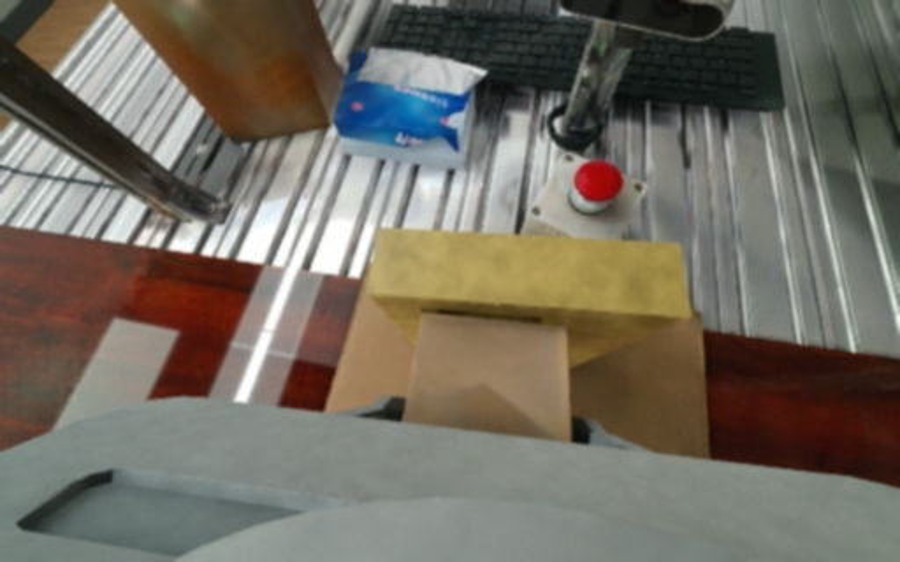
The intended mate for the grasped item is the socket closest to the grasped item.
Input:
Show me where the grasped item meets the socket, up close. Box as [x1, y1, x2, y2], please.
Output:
[340, 200, 660, 520]
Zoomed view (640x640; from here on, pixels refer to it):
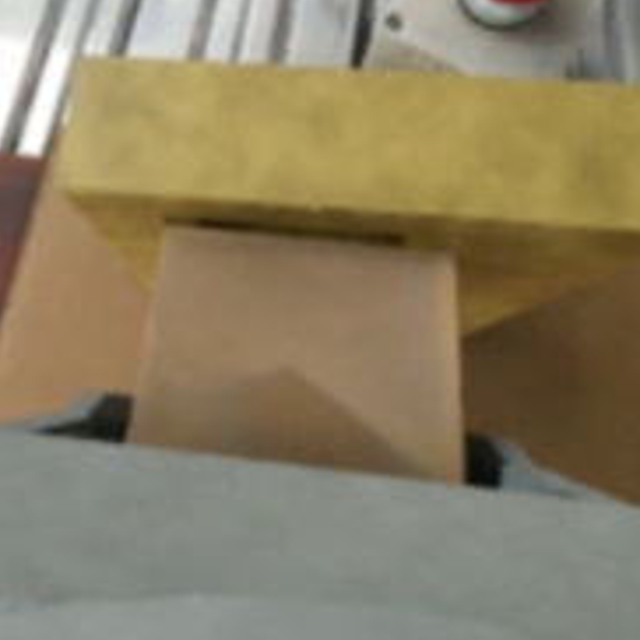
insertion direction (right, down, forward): [0.10, -0.93, 0.35]

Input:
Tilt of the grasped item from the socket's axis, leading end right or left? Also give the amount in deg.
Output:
right, 1°
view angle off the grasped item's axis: 71°

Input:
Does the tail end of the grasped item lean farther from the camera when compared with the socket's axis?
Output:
no

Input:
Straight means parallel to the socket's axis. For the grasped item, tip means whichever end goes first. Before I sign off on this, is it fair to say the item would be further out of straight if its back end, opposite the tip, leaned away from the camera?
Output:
No
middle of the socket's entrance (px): (300,259)

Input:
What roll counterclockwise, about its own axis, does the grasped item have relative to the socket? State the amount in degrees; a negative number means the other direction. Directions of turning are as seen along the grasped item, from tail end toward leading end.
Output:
0
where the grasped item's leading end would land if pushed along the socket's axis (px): (302,254)

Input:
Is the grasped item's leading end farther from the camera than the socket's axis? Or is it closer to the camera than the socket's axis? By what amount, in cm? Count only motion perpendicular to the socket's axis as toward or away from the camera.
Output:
Can't tell exactly from this view: somewhere between 1.10 cm closer and 0.60 cm farther. A closer look or another angle would help.
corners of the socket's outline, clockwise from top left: (160,215), (460,238), (403,292), (192,273)
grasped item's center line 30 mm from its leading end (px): (290,416)
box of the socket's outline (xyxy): [160, 215, 460, 292]
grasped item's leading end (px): (300,284)
